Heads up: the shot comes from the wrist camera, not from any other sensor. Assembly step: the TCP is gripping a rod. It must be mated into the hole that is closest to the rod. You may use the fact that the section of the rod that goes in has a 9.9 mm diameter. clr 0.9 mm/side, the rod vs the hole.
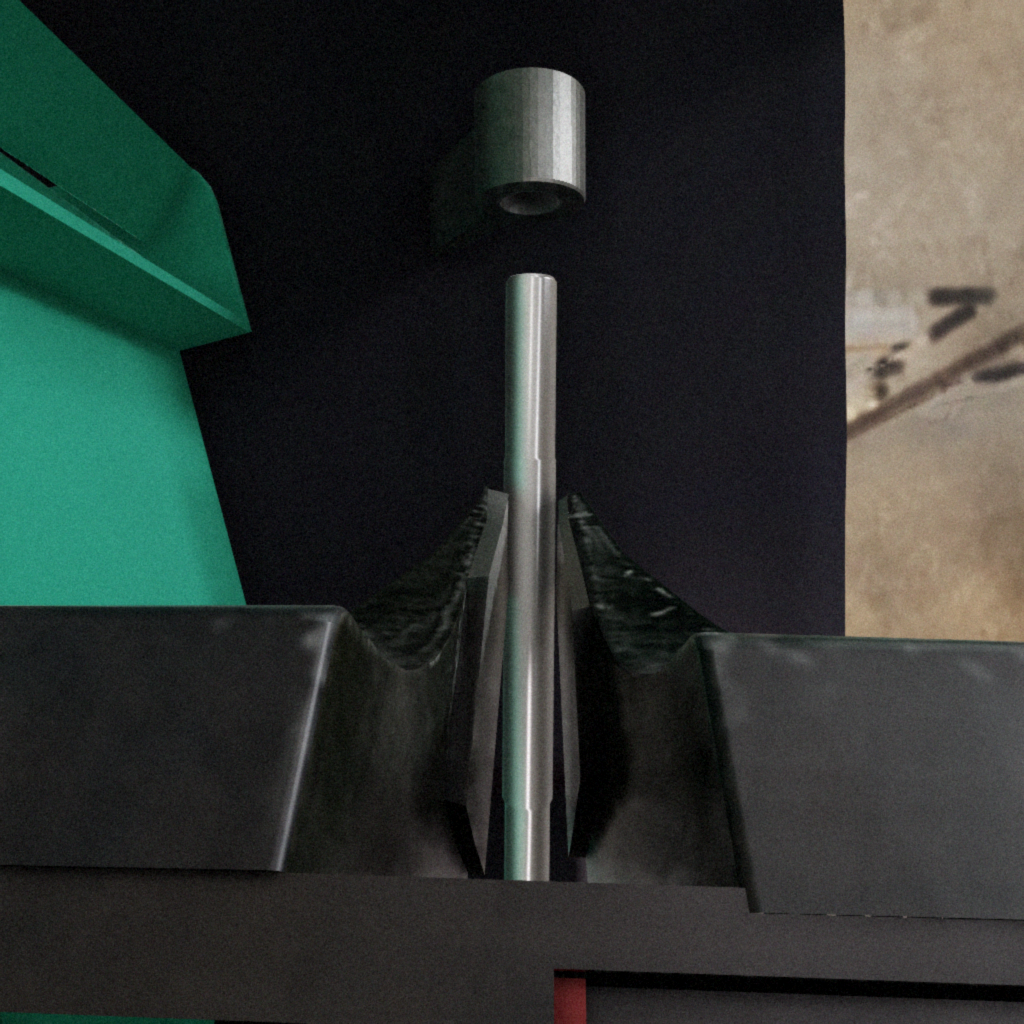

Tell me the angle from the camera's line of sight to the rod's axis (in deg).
77.8°
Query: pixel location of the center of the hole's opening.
(530, 203)
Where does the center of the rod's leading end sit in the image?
(531, 277)
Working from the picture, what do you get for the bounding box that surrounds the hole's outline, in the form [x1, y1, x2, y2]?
[500, 191, 559, 214]
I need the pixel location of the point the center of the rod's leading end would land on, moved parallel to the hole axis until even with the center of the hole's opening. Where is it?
(531, 196)
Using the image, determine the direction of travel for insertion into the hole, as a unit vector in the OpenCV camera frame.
[0.00, -1.00, -0.02]
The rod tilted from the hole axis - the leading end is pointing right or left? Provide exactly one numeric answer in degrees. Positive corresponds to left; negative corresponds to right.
-0.7
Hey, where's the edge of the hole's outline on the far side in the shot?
(530, 214)
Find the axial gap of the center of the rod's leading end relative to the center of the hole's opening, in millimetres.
16 mm
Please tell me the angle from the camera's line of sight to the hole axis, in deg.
69.0°
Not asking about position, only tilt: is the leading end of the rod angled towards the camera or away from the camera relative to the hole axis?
towards
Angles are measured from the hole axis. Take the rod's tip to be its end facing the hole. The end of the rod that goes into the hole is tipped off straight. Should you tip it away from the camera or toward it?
away
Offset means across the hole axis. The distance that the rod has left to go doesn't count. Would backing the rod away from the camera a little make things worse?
No
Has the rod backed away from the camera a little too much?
No
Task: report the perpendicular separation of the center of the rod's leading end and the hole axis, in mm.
4 mm
